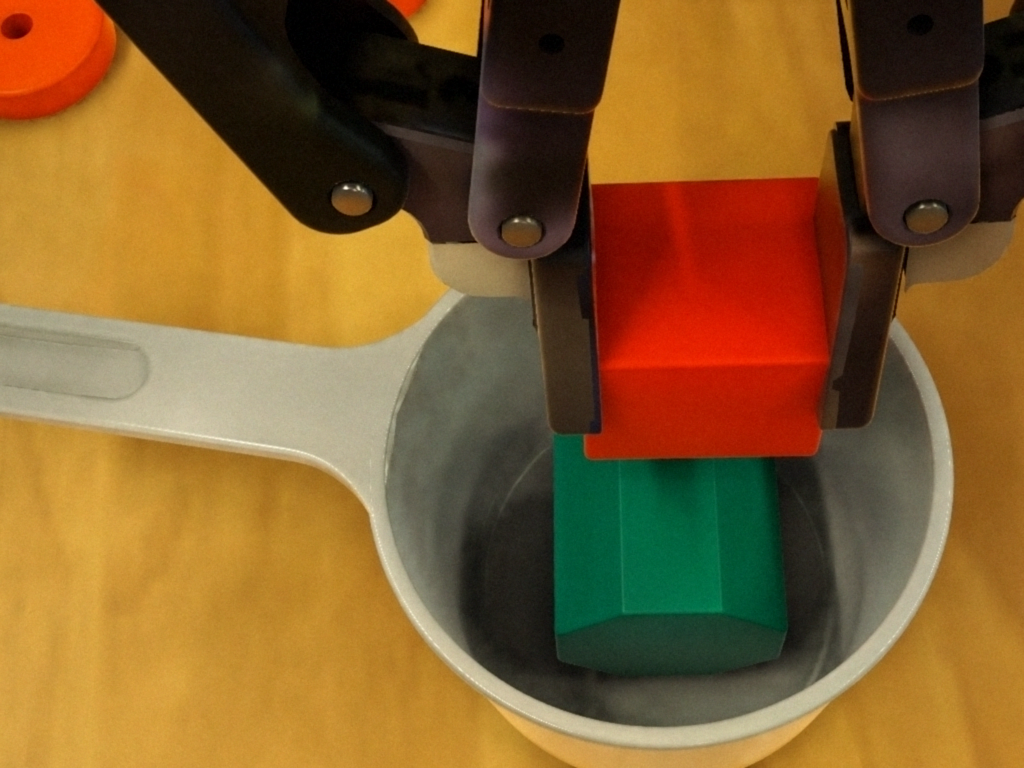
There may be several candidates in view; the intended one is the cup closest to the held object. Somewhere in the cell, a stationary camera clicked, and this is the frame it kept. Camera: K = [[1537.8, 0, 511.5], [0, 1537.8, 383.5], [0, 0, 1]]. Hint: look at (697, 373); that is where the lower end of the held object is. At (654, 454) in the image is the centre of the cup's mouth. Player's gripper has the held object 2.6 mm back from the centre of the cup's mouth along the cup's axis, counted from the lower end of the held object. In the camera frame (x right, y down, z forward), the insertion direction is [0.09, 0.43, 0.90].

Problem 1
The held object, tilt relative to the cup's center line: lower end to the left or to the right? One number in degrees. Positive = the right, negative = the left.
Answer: -1
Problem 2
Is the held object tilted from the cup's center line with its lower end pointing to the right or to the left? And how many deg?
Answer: 1 deg left
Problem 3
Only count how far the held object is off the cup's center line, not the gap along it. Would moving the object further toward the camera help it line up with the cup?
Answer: Yes
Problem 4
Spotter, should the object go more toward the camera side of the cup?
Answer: Yes
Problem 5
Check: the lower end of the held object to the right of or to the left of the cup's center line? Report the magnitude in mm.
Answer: 6 mm right
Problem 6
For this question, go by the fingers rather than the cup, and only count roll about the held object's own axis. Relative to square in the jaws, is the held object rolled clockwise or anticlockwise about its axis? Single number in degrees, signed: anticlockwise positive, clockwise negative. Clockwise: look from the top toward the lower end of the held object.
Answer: 0
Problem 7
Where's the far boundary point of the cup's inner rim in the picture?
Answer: (660, 220)
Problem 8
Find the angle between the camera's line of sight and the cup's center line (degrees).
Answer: 23
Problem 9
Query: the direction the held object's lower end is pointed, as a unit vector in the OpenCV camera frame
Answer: [0.07, 0.43, 0.90]
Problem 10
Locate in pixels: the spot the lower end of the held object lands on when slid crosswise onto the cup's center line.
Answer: (654, 447)
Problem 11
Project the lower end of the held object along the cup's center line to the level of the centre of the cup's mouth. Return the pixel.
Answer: (696, 381)
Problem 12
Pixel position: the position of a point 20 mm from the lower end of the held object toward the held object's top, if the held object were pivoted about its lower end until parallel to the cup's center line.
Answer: (700, 310)
